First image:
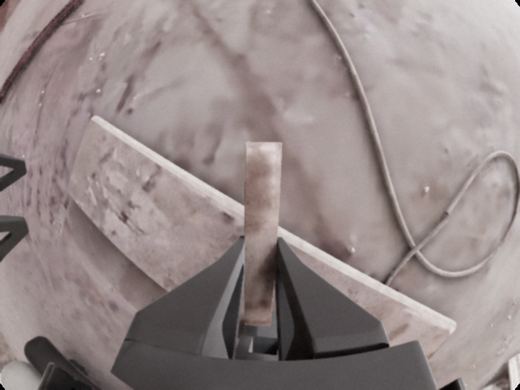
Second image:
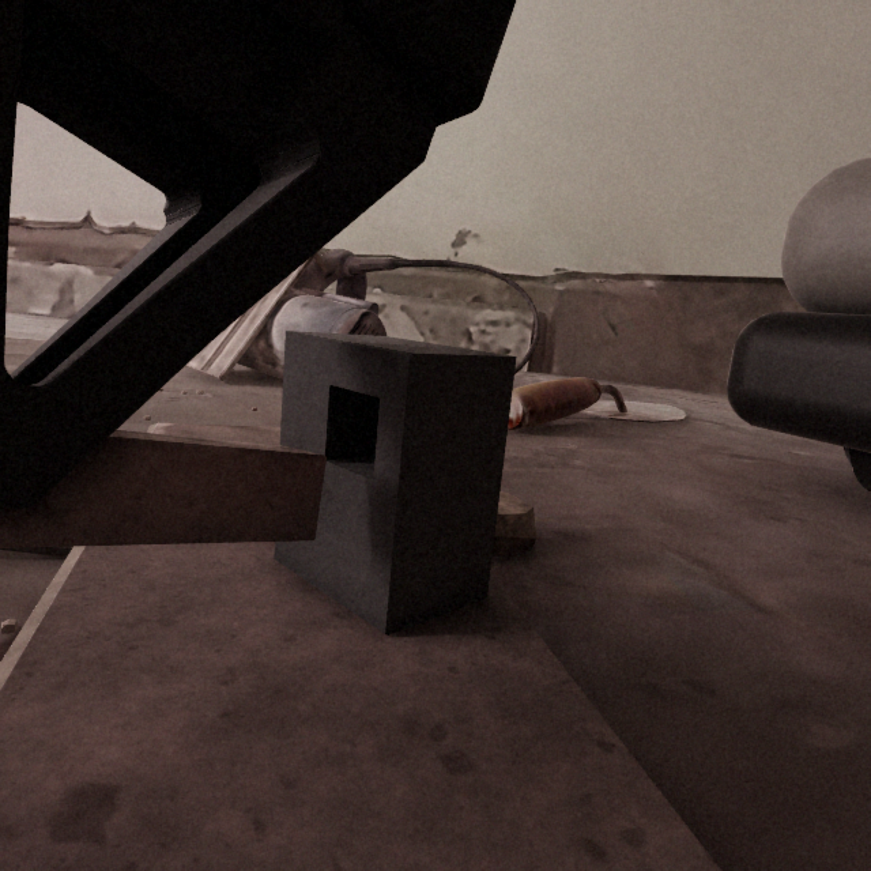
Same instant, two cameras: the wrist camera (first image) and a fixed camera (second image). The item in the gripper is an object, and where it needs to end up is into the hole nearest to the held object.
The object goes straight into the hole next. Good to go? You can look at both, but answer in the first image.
Not yet. Swing the object's tail end 9° farther from the camera, pivoting on its leading end. Twist it 6° clockwise, as seen from its tail end. Shift the object 4.9 mm right and 10.0 mm closer to the camera. Then push it straight in.

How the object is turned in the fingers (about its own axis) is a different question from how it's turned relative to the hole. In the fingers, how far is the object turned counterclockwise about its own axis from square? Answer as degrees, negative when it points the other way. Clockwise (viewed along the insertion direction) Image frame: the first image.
-2
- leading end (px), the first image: (258, 317)
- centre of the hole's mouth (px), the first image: (264, 345)
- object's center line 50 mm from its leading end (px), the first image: (260, 251)
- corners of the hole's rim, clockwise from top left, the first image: (253, 335), (278, 338), (276, 355), (248, 351)
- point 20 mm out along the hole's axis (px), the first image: (265, 321)
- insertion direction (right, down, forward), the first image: [-0.04, 1.00, 0.07]
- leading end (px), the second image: (299, 491)
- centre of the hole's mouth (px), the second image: (350, 430)
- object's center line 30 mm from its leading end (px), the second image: (134, 484)
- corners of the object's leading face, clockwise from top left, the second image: (283, 445), (329, 455), (317, 541), (272, 523)
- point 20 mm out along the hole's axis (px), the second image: (264, 437)
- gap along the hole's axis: 15.4 mm
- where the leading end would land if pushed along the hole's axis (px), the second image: (364, 481)
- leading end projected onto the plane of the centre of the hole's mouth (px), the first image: (257, 335)

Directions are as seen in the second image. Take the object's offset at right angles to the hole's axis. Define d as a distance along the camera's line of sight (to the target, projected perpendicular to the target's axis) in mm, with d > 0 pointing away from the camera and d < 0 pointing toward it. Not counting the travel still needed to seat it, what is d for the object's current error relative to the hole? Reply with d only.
-2.9

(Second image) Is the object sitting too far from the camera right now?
No
